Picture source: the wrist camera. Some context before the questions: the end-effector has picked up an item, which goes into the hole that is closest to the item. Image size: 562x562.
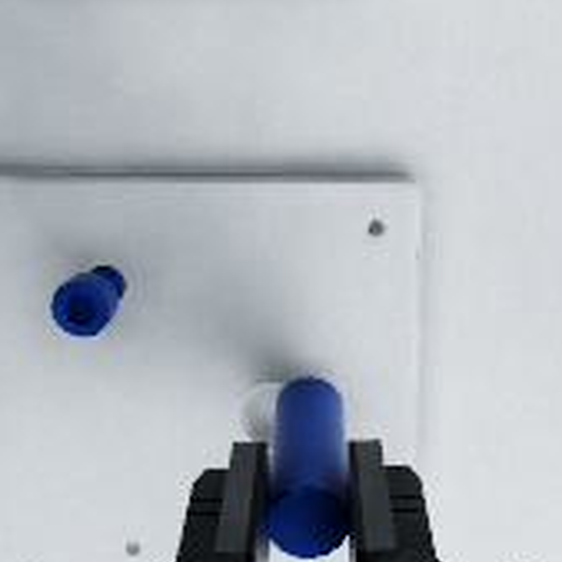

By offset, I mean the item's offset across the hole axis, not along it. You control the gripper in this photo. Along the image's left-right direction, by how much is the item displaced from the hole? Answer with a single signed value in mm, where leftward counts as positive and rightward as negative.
-7.4 mm
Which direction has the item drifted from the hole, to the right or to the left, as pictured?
It has drifted to the right.
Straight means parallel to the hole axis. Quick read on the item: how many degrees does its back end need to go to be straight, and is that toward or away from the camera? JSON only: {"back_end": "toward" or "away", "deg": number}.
{"back_end": "toward", "deg": 2}
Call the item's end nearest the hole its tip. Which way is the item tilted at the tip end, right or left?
Left
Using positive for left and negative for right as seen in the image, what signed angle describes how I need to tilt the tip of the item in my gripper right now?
-5°
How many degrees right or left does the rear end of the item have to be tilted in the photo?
5° left.
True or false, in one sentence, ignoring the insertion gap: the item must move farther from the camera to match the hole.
True, it must move farther from the camera.
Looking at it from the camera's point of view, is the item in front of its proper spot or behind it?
front
